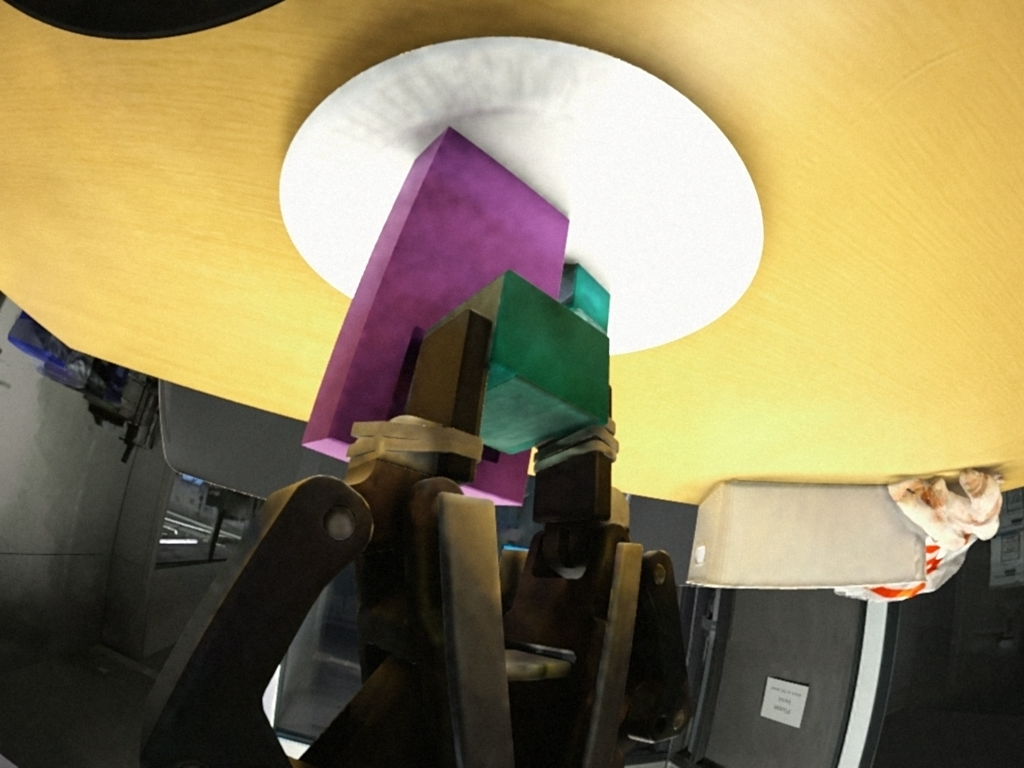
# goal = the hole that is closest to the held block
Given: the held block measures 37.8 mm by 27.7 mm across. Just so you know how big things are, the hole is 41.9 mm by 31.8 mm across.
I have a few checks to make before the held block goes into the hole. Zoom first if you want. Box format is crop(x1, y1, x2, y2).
crop(370, 290, 640, 560)
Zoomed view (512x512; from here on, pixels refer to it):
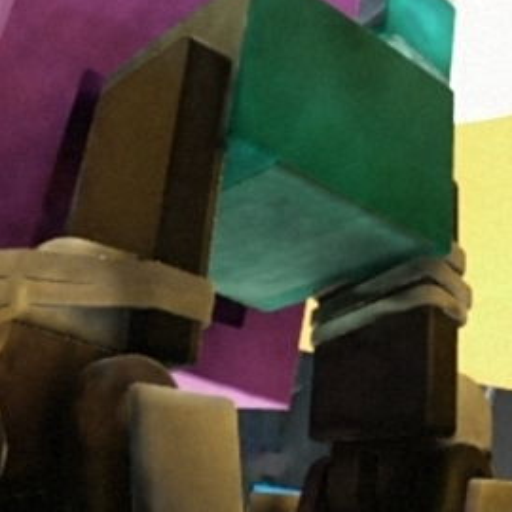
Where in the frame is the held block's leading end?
[185, 199]
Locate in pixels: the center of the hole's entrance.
[164, 205]
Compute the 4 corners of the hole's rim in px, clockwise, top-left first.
[84, 65], [275, 167], [242, 335], [28, 252]
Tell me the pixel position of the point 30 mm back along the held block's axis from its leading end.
[314, 134]
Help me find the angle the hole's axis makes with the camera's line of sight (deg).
36 degrees
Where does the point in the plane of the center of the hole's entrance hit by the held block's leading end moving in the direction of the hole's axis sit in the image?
[162, 205]
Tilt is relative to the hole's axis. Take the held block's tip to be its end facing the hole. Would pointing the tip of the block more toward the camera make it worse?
Yes
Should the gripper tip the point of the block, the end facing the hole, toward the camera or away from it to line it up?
Away from it
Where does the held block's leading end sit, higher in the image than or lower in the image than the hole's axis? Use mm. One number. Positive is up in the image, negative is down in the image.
0
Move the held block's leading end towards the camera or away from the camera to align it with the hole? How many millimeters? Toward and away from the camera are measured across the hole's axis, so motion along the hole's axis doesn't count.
0 mm
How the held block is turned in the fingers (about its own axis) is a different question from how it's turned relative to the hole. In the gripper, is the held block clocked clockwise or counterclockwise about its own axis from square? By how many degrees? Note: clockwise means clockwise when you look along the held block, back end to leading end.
clockwise, 3 degrees
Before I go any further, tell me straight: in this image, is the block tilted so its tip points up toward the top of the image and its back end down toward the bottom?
No
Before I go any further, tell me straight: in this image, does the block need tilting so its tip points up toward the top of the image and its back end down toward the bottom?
Yes
